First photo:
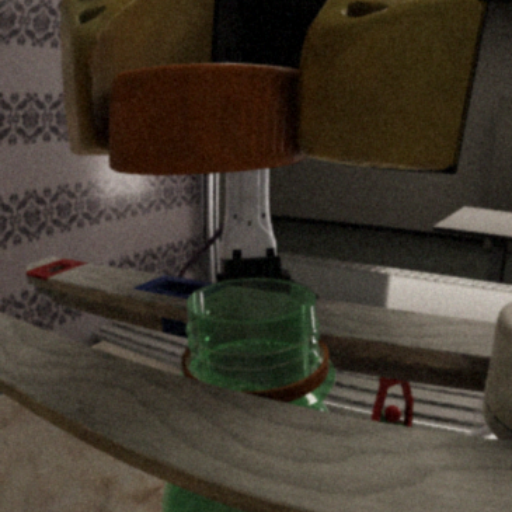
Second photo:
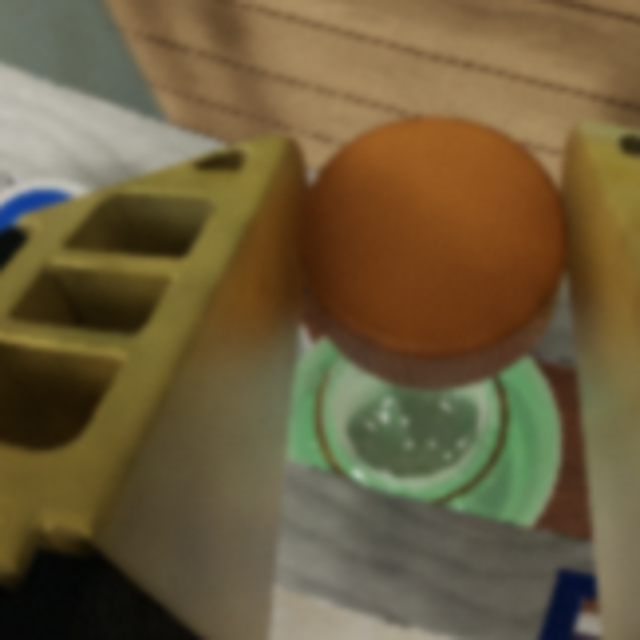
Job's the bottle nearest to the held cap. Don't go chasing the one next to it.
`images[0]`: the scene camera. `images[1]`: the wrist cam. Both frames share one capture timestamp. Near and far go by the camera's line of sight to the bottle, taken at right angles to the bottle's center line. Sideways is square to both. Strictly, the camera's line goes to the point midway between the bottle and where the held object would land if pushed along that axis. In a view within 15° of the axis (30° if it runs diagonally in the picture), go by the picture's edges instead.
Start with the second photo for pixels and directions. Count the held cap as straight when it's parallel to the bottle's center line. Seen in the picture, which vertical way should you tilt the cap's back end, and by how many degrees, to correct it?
Down, 7°
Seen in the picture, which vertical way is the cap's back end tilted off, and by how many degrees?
Up, 7°
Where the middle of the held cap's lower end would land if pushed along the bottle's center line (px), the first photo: (213, 322)
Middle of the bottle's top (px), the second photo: (409, 405)
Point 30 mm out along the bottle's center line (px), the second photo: (405, 370)
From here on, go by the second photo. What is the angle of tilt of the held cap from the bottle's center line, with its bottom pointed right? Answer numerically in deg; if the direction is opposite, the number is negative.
1
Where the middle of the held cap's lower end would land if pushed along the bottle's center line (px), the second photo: (432, 319)
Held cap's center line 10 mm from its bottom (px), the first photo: (210, 88)
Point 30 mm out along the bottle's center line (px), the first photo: (252, 131)
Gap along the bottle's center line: 25.8 mm
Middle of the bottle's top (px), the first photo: (251, 297)
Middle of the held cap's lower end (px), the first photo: (208, 156)
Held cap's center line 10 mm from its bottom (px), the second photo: (433, 235)
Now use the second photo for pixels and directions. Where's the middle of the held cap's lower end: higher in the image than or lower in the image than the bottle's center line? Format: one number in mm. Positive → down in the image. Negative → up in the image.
-13.0
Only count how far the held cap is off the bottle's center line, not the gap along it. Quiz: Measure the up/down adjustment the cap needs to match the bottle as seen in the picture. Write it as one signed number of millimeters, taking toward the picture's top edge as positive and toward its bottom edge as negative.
-13.0 mm
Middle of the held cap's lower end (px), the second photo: (433, 271)
